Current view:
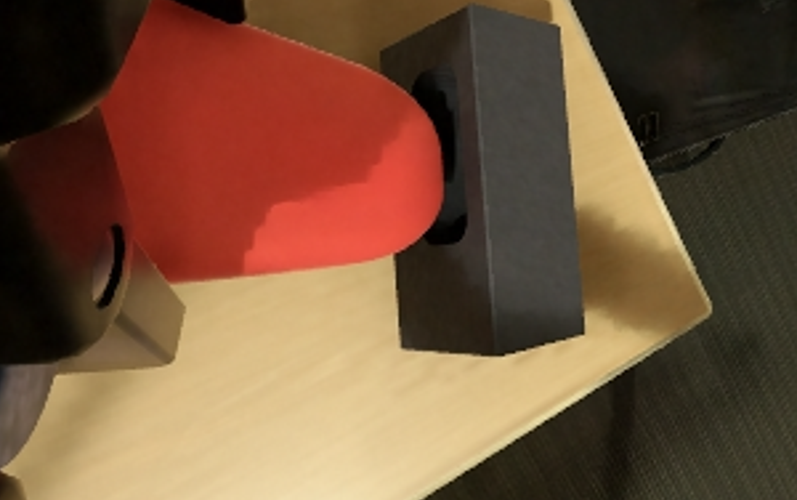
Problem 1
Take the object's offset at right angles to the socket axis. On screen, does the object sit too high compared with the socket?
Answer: No

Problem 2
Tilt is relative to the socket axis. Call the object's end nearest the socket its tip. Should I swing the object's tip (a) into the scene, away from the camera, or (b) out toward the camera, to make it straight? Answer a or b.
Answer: b

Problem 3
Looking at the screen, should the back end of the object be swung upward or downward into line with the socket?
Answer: downward

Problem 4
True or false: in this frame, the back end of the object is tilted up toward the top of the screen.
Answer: True

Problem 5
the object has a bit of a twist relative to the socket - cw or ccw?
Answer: ccw

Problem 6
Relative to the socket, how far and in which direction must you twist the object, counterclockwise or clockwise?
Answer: Twist it 3° clockwise.
